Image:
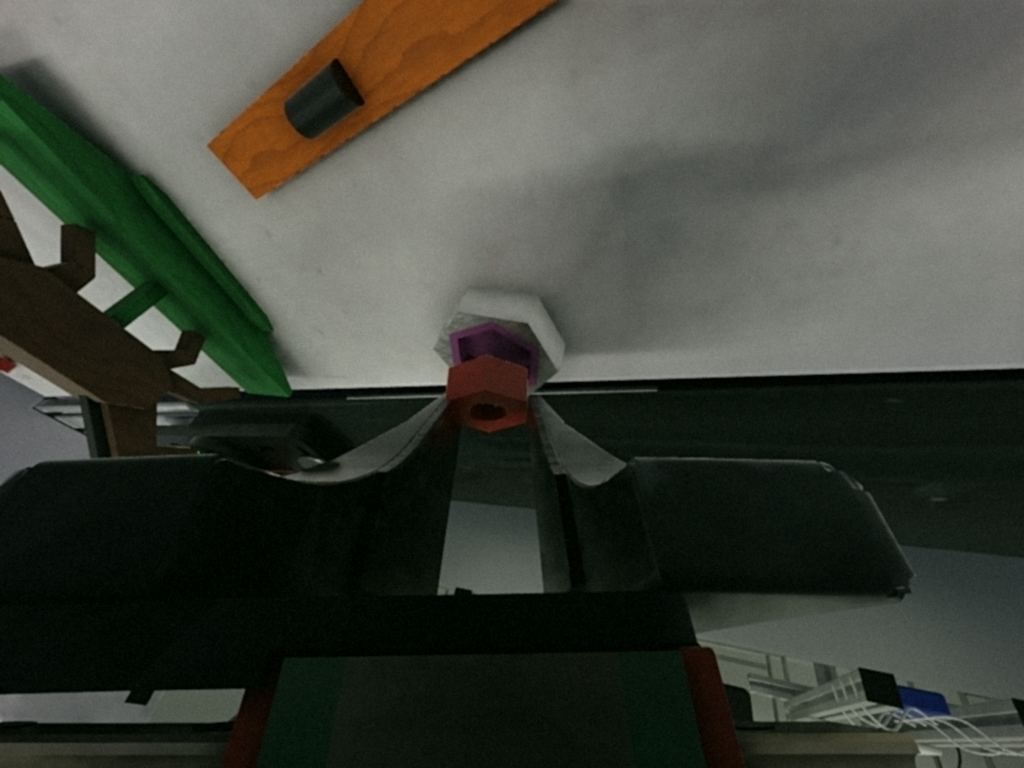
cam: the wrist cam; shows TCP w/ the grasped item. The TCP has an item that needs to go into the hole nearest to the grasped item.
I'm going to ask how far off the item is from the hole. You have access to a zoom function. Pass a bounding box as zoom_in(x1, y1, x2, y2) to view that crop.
zoom_in(420, 290, 590, 460)
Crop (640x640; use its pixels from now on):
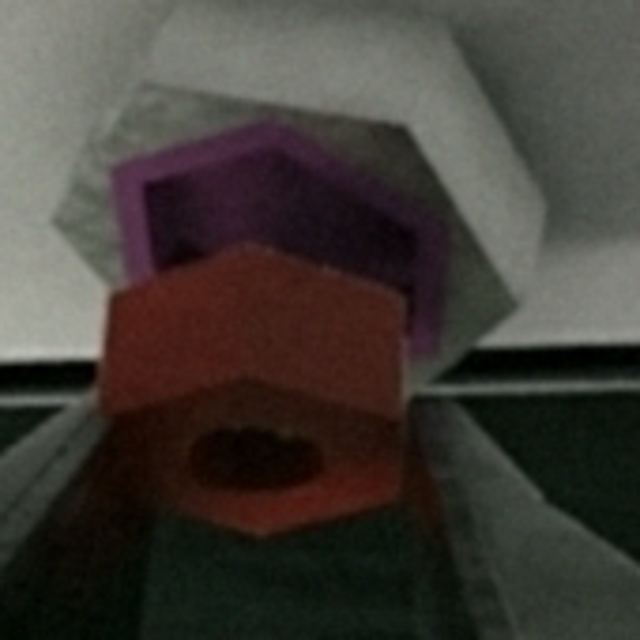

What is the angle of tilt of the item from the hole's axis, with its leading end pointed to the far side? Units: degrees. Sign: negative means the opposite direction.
-4

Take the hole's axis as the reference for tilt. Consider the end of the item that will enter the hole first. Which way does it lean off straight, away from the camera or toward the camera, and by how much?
Toward the camera, 4°

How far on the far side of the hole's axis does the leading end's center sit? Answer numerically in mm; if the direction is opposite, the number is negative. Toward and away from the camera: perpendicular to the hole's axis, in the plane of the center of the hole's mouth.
-0.7
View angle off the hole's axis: 50°
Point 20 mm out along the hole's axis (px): [225, 414]

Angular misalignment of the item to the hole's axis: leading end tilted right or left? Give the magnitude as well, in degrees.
15° left

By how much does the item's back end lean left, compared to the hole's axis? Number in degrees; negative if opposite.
-15
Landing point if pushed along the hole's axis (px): [286, 261]
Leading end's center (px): [259, 337]
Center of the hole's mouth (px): [279, 263]
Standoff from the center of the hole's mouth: 10.6 mm
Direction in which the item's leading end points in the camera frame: [0.00, -0.85, 0.52]
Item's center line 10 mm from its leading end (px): [255, 426]
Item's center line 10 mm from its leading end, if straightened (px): [230, 416]
